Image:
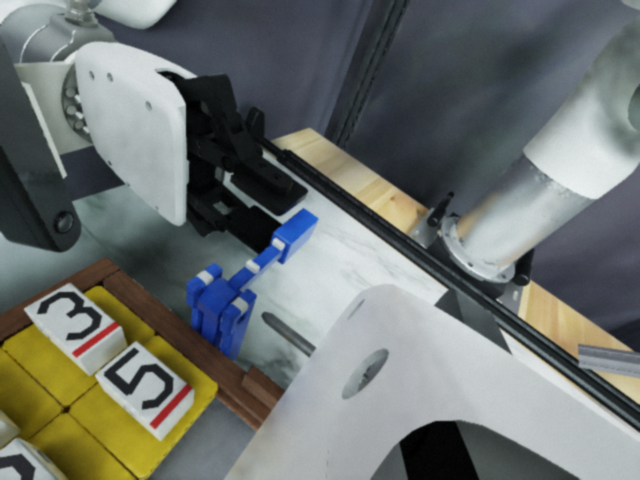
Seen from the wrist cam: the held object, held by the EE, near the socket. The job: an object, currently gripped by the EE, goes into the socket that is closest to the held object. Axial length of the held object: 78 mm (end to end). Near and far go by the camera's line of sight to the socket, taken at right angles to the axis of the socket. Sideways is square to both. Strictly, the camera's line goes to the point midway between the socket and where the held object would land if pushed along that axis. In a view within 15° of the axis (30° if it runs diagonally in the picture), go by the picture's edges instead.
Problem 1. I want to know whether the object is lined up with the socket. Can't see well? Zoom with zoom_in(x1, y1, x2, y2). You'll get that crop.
zoom_in(220, 270, 330, 380)
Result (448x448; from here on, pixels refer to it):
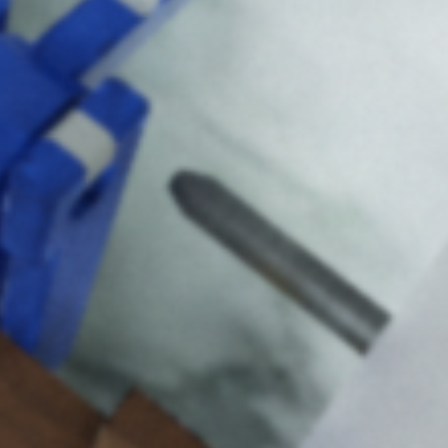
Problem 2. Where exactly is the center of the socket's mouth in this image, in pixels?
(92, 192)
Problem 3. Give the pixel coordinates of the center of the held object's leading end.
(173, 177)
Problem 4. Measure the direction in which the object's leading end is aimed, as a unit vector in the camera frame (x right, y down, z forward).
[-0.81, -0.57, 0.16]
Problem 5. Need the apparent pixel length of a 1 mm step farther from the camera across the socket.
1.7
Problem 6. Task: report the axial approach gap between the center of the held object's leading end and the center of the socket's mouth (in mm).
6.3
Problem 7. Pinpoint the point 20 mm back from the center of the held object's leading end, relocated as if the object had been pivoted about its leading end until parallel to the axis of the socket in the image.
(296, 273)
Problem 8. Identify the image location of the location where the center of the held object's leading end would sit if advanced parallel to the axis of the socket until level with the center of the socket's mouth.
(136, 147)
